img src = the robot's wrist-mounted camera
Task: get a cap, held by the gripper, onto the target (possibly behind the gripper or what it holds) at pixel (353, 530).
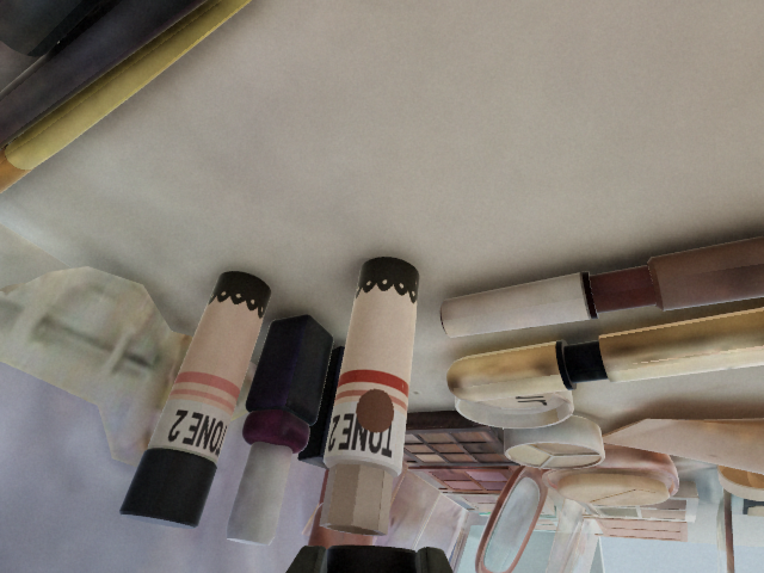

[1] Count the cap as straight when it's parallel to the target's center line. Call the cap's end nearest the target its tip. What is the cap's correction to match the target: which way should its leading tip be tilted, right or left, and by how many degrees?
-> Right, 5 degrees
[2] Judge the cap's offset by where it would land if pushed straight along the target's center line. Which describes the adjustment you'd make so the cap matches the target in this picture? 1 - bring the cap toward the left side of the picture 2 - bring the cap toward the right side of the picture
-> 1
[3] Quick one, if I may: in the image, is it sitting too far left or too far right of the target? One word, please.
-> right
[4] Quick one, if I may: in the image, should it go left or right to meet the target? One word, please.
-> left
